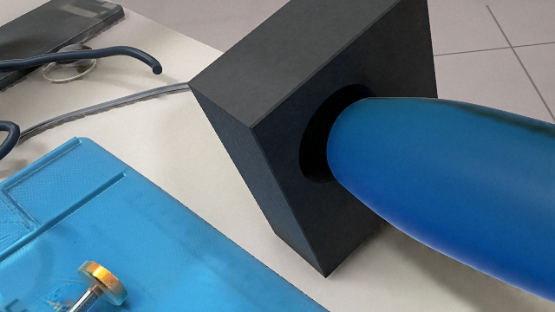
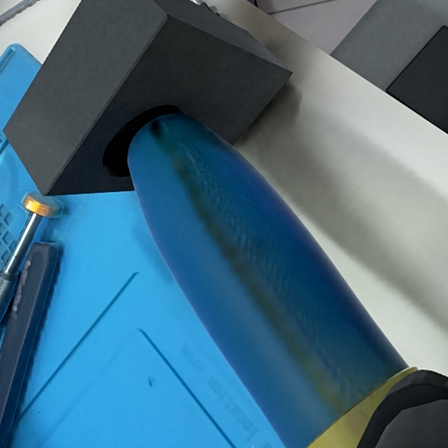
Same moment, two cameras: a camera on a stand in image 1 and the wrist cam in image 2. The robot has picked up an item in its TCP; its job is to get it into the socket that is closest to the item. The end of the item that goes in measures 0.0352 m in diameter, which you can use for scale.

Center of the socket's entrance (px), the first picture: (340,135)
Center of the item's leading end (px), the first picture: (357,141)
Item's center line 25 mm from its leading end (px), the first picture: (415,162)
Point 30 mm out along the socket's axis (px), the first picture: (412,179)
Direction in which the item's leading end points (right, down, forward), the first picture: [-0.58, -0.27, 0.77]
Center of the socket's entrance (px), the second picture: (146,142)
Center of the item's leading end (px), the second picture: (162,142)
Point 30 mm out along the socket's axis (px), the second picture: (194,201)
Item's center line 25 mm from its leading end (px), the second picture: (194,187)
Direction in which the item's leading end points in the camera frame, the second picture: [-0.50, -0.60, 0.62]
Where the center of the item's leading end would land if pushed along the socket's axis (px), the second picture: (157,136)
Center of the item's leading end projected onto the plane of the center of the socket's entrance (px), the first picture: (349,136)
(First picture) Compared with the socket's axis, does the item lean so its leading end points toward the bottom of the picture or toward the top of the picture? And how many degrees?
Down, 8°
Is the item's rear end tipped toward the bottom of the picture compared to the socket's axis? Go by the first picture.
No
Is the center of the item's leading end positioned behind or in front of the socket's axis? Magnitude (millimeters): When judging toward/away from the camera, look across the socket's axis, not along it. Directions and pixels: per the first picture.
Behind, 5 mm
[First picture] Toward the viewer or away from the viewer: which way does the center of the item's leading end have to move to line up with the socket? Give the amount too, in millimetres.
Toward, 5 mm
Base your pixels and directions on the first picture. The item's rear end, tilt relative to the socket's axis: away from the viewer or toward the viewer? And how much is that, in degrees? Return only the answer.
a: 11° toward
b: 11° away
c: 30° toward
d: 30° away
a
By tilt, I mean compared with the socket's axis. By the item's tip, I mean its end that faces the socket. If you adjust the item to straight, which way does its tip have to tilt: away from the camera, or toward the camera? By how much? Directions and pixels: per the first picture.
Toward the camera, 11 degrees
